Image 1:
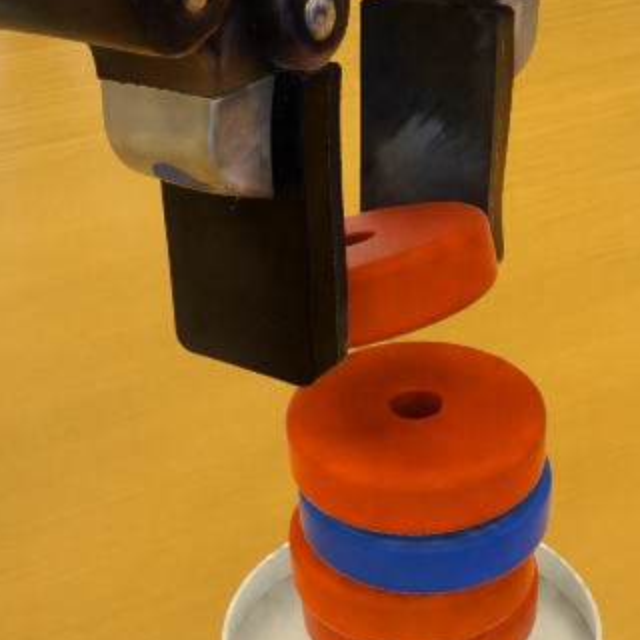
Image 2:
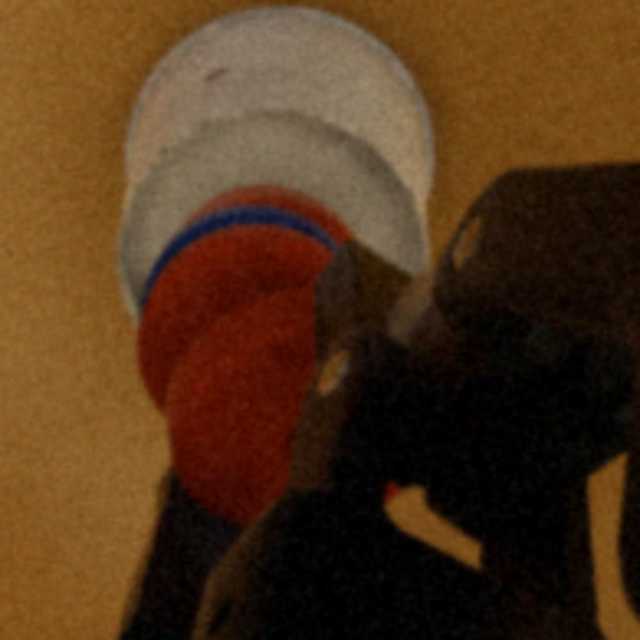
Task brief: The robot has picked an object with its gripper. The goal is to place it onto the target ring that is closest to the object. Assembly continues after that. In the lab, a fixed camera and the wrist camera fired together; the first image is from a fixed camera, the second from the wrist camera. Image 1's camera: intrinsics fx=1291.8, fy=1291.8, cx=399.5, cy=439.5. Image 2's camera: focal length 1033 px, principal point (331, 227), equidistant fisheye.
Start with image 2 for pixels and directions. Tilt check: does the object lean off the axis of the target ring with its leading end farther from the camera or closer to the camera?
closer

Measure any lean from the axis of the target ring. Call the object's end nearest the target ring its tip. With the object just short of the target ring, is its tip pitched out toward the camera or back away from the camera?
Out toward the camera

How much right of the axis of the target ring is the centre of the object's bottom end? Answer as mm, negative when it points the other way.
+6.4

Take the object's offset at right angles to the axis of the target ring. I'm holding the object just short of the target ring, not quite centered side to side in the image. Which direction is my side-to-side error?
Rightward.

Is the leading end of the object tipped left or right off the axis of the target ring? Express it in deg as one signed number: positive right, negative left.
-12

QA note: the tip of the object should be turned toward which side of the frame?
Right
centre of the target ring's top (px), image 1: (415, 402)
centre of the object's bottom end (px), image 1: (365, 310)
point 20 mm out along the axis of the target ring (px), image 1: (411, 278)
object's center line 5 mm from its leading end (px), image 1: (356, 275)
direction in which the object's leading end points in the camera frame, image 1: [0.23, 0.91, 0.35]
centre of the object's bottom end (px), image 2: (297, 396)
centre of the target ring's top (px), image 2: (256, 355)
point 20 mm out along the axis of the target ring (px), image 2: (250, 409)
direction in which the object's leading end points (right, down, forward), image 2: [-0.23, -0.48, 0.85]
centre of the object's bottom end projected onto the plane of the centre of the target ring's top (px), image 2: (297, 356)
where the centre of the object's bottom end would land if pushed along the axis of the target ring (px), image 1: (370, 404)

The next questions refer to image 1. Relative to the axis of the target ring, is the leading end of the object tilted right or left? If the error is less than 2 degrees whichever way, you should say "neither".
right

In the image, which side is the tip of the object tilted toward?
Right
